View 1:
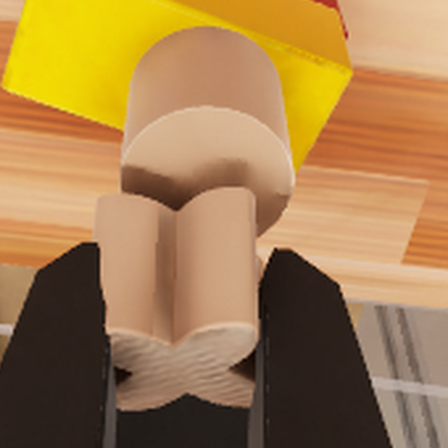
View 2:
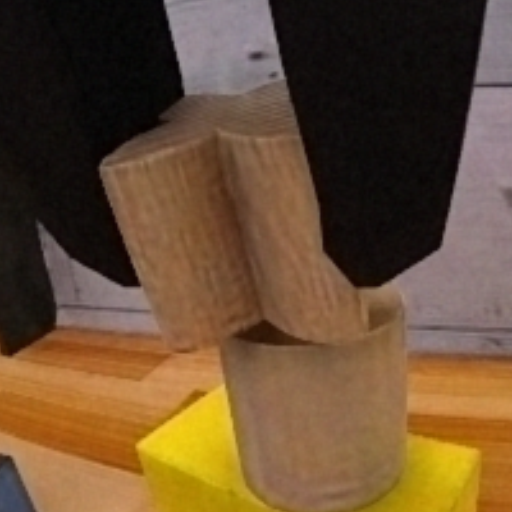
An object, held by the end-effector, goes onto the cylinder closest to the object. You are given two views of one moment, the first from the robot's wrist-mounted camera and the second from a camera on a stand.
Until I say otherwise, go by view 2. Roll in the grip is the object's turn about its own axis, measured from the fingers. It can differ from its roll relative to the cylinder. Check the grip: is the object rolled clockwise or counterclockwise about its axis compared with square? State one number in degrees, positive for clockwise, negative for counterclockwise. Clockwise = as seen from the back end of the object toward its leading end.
-10

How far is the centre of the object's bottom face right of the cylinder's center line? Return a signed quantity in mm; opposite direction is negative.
-5.2

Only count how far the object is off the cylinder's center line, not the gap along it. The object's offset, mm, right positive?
-5.2 mm

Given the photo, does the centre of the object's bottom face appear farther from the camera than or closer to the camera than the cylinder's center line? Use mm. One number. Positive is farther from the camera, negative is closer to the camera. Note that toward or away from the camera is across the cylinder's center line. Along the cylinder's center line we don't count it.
-5.9

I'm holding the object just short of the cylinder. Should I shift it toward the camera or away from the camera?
I should shift it away from the camera.

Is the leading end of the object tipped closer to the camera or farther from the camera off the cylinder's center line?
farther

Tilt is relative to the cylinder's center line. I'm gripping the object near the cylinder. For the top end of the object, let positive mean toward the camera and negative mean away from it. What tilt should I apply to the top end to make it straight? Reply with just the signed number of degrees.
-15

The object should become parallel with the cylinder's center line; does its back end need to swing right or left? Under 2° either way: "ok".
right
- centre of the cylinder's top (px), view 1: (206, 185)
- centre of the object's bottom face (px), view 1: (185, 239)
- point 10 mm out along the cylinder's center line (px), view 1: (207, 221)
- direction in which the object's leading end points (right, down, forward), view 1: [0.01, -0.82, 0.57]
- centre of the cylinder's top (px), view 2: (309, 303)
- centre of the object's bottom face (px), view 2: (270, 286)
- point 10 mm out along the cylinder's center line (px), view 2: (302, 238)
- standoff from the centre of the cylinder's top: 5.3 mm
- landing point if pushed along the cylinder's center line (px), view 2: (274, 322)
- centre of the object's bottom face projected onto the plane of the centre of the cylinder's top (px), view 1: (185, 219)

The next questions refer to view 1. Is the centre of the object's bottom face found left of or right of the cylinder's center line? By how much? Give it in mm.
left, 3.5 mm

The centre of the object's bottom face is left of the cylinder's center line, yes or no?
yes
